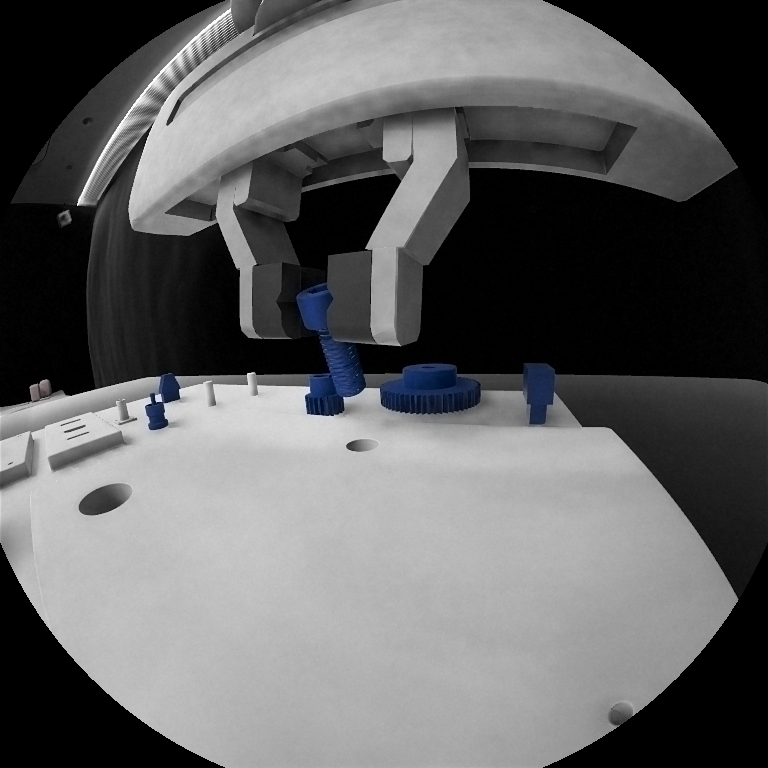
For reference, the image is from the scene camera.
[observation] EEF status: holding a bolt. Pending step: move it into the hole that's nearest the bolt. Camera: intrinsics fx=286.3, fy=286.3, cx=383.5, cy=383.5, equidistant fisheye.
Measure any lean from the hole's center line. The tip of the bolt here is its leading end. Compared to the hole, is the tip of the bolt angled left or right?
Right.
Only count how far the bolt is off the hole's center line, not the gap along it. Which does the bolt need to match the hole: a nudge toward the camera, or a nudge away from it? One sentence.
It needs a nudge toward the camera.
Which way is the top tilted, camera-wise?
Toward the camera.
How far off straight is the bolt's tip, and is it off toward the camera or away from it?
21°, away from the camera
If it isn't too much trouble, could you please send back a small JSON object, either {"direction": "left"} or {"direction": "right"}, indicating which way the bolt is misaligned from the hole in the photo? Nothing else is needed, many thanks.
{"direction": "left"}
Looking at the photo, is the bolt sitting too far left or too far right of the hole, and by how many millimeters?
Too far left, 1.7 mm
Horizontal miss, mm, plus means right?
-1.7 mm
